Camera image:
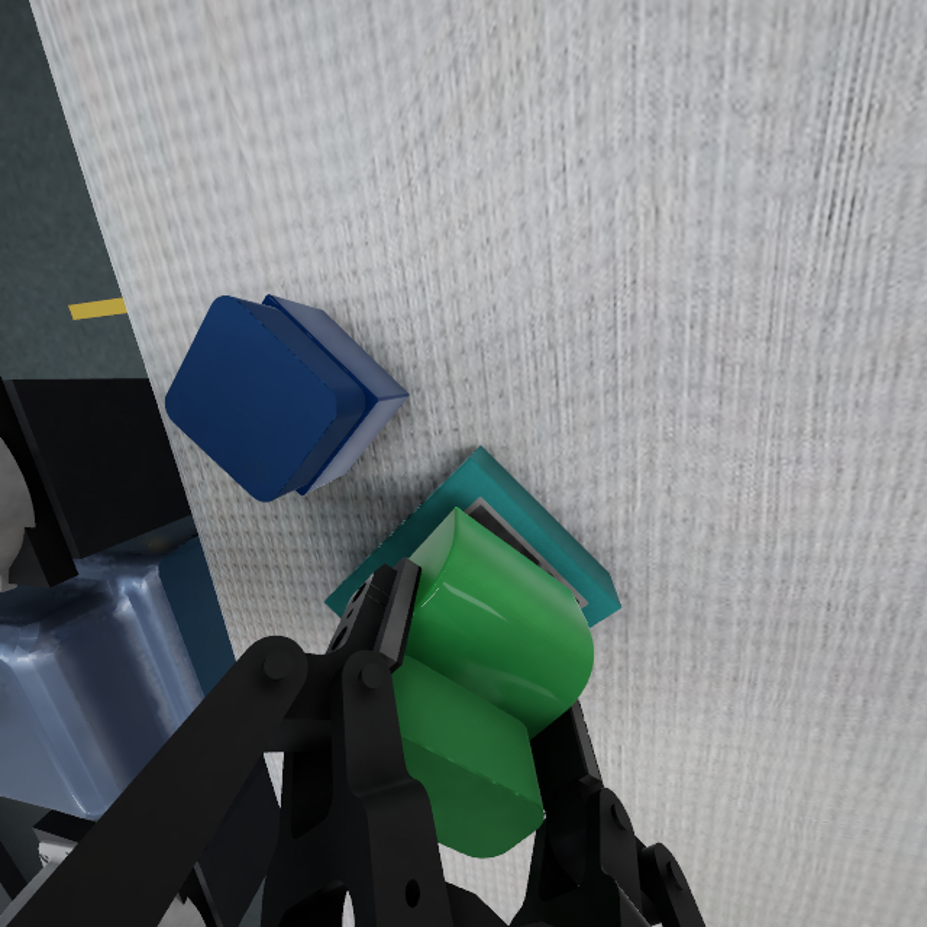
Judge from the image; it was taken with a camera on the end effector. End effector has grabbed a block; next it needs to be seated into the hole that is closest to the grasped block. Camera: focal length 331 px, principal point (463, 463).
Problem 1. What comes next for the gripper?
Swing the block's rear end 15 degrees to the left, pivoting on its leading end. Roll it 4 degrees clockwise, as seen from its rear end. Move the block 5.1 mm to the right and 8.8 mm further from the camera. Then push it straight in.
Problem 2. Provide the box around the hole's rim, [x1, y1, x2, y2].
[393, 503, 580, 668]
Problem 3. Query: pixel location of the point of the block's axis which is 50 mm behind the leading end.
(474, 732)
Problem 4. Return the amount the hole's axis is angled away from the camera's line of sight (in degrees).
37 degrees
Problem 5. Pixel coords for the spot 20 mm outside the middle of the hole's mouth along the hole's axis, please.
(474, 620)
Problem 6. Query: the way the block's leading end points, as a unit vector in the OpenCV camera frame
[-0.04, -0.31, 0.95]
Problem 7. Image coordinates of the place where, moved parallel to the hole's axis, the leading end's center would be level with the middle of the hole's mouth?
(475, 573)
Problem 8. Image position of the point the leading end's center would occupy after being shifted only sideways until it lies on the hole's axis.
(473, 623)
